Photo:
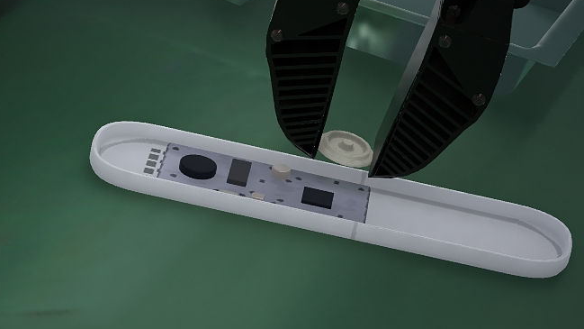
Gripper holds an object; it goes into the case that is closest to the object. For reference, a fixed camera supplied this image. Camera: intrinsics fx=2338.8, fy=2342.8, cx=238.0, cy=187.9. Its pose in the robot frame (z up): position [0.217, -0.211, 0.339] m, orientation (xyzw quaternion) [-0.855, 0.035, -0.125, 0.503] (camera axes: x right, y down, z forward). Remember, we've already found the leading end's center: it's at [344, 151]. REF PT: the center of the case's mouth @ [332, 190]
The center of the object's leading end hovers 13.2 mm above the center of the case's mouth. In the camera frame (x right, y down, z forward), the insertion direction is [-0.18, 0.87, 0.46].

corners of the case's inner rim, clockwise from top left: [109, 116], [565, 216], [565, 268], [90, 163]
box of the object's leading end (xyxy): [316, 135, 373, 167]
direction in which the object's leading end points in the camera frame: [-0.27, 0.83, 0.48]
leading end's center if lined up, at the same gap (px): [340, 153]
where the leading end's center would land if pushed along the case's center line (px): [336, 188]
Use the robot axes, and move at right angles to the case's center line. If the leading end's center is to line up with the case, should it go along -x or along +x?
-x
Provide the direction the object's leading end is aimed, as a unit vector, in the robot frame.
[-0.08, 0.05, -1.00]
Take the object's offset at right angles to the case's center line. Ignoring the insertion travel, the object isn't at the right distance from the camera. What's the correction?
Bring it closer to the camera.
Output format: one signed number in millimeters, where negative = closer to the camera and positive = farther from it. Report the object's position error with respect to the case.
2
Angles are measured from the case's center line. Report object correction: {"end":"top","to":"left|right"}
{"end":"top","to":"left"}
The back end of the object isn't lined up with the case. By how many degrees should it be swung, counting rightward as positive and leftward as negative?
-5.5°
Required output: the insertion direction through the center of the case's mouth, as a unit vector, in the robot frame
[0.00, 0.00, -1.00]
